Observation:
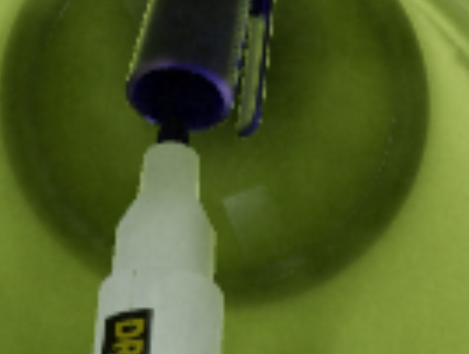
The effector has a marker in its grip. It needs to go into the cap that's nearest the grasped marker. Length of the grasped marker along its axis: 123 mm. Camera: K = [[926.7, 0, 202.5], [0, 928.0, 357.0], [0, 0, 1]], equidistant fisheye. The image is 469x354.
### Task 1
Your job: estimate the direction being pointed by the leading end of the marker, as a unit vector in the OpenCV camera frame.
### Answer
[0.04, -0.91, 0.42]

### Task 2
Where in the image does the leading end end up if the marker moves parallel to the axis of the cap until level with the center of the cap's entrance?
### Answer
(180, 92)

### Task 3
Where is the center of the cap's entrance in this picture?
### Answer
(178, 99)

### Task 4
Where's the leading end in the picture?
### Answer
(175, 115)

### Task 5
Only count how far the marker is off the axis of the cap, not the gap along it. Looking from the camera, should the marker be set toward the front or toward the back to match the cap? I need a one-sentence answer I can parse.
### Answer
It should be set toward the back.

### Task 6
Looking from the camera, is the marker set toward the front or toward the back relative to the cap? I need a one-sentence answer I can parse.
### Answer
It is set toward the front.

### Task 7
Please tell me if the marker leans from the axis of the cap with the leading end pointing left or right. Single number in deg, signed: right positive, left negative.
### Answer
-6.1

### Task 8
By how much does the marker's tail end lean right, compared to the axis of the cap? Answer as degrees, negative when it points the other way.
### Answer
6.1

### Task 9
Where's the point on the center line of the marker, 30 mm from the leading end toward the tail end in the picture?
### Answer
(160, 307)

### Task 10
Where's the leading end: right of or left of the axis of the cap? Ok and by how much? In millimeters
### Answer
0.0 mm
